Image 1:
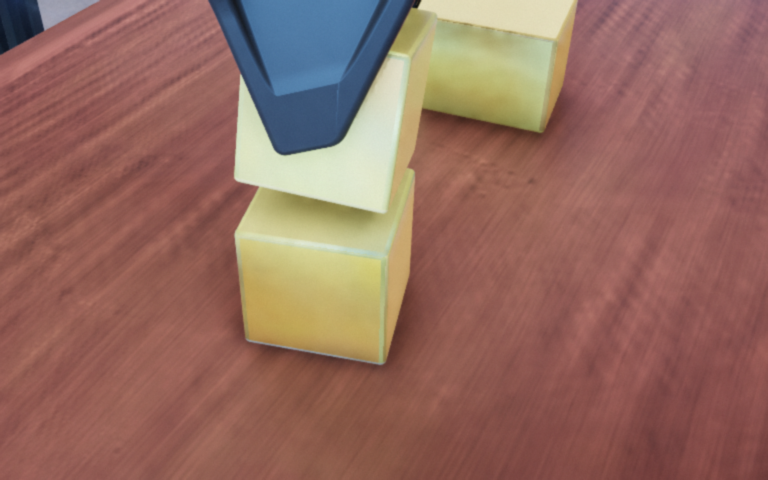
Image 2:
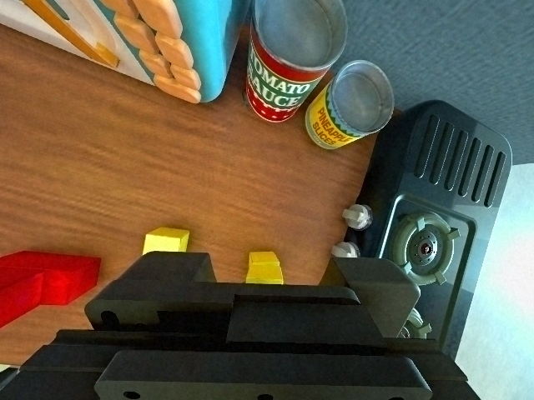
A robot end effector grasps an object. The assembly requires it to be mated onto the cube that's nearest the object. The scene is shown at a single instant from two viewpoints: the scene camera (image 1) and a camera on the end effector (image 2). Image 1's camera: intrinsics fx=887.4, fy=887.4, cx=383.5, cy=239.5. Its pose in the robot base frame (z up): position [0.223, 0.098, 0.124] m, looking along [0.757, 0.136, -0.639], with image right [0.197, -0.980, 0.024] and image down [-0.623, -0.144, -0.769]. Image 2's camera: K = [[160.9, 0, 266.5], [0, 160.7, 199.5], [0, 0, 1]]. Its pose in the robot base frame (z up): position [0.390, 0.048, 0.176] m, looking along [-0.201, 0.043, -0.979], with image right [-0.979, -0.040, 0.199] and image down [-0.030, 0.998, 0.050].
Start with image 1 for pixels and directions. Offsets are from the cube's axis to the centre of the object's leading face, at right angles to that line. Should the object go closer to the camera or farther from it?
Closer
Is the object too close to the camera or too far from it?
Too far
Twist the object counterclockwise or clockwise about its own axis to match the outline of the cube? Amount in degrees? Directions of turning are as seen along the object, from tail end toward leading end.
Counterclockwise, 1 degree
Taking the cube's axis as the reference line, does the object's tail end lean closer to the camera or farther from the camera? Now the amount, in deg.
Farther, 10 degrees
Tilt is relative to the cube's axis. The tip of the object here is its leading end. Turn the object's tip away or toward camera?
away
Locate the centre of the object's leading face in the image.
(329, 165)
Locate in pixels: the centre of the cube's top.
(329, 198)
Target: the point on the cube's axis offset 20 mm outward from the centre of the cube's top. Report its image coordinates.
(327, 110)
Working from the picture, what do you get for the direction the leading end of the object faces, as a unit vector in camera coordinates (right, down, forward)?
[-0.14, 0.86, 0.49]
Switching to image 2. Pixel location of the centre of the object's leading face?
(264, 280)
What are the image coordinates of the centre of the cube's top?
(265, 276)
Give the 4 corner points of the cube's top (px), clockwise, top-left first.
(251, 262), (280, 261), (278, 289), (250, 291)
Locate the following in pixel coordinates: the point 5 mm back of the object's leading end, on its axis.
(264, 282)
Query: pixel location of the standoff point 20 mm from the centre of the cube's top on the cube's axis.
(269, 287)
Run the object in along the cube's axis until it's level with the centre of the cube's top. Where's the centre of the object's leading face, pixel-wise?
(263, 276)
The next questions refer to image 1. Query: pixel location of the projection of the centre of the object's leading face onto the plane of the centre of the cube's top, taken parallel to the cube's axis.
(330, 190)
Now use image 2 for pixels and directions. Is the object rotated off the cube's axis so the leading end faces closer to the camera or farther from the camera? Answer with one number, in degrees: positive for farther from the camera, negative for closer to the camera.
8
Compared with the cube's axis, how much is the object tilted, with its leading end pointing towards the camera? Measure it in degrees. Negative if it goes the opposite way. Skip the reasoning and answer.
-8
